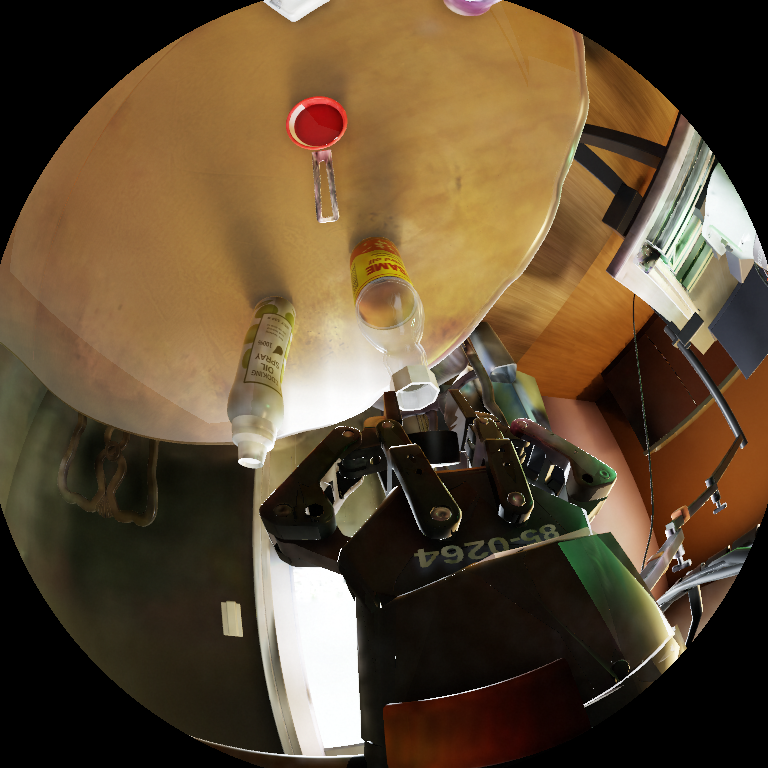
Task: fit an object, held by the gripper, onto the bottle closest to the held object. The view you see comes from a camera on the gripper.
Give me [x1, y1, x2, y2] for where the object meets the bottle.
[350, 380, 500, 530]
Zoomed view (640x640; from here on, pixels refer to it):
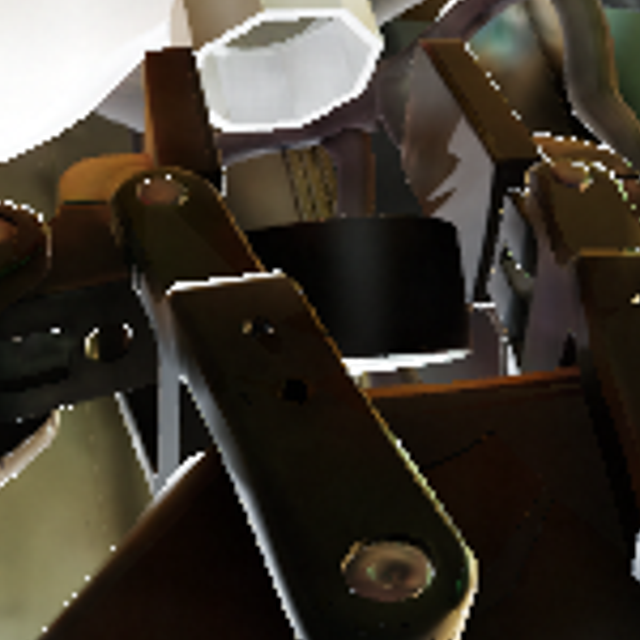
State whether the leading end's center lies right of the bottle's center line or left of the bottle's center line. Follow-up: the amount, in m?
left, 0.0004 m
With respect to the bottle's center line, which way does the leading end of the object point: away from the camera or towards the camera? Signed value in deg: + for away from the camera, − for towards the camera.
-16.9
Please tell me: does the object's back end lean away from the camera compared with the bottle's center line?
yes
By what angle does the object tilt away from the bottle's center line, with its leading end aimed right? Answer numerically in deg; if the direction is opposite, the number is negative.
+9.2
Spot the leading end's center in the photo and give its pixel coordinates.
(325, 240)
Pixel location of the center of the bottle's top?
(283, 73)
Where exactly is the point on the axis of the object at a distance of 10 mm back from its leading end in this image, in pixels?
(332, 315)
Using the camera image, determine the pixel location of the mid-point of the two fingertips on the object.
(297, 109)
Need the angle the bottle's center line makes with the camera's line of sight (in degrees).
55.4°
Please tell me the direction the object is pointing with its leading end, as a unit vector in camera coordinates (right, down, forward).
[-0.06, -0.93, 0.35]
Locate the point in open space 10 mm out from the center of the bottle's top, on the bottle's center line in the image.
(298, 129)
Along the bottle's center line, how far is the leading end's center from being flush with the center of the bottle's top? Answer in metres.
0.0282 m
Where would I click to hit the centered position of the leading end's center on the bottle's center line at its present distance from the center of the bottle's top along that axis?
(329, 242)
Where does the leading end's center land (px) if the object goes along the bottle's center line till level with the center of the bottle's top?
(279, 70)
